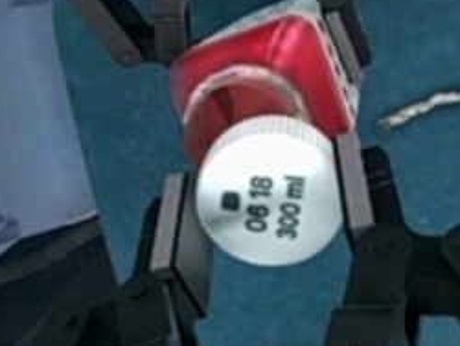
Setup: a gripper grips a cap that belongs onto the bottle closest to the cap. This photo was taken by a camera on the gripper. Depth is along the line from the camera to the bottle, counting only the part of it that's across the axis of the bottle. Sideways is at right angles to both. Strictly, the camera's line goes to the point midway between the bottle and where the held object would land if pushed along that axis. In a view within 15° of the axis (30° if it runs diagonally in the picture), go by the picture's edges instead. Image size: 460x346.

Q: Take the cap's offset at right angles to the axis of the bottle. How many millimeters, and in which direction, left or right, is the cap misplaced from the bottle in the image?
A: 15.4 mm, right

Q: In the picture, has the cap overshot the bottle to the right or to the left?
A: It has overshot to the right.

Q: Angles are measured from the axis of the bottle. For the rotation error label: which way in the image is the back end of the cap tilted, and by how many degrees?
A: Right, 7.0°

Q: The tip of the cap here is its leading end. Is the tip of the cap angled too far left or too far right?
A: Too far left

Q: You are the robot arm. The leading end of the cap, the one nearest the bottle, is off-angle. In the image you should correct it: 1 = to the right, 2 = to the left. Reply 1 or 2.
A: 1
